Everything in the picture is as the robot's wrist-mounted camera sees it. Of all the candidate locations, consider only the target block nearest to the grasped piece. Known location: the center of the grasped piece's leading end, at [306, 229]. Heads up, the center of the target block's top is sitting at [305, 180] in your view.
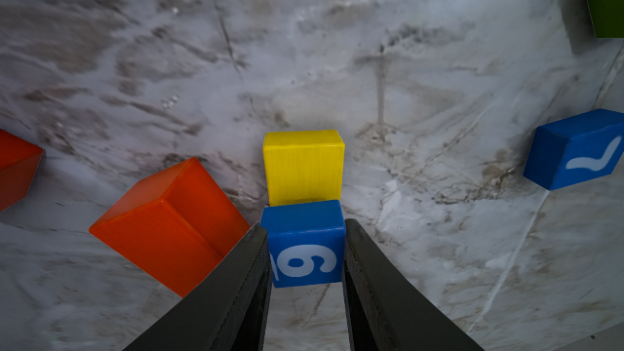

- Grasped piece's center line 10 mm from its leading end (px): [306, 250]
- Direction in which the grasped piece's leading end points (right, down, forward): [-0.03, -0.52, 0.85]
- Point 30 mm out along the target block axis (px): [314, 243]
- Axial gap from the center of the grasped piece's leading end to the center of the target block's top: 6.7 mm
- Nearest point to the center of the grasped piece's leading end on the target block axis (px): [306, 191]
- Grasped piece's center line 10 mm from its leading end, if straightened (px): [308, 250]
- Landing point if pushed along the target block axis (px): [304, 217]

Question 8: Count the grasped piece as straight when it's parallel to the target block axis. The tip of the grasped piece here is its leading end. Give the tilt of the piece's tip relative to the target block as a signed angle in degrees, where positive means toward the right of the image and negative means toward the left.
+5°

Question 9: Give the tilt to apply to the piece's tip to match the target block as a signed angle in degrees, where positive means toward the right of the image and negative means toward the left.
-5°

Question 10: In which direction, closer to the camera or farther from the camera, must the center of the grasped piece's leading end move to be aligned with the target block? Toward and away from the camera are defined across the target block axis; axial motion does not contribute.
Closer

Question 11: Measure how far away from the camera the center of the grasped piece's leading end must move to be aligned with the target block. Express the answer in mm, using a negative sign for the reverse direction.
-18.2

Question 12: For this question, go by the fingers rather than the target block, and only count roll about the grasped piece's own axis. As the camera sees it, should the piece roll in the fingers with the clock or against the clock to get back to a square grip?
with the clock

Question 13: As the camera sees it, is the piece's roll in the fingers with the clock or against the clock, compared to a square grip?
against the clock

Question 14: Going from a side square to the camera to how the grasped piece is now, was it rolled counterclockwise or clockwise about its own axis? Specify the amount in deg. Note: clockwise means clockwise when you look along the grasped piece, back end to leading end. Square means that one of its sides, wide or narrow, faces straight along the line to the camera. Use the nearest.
8 degrees counterclockwise

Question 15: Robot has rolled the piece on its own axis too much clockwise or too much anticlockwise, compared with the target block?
anticlockwise

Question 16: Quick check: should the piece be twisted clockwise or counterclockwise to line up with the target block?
clockwise

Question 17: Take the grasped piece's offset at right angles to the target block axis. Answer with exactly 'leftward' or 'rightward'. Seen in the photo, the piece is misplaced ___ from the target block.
leftward
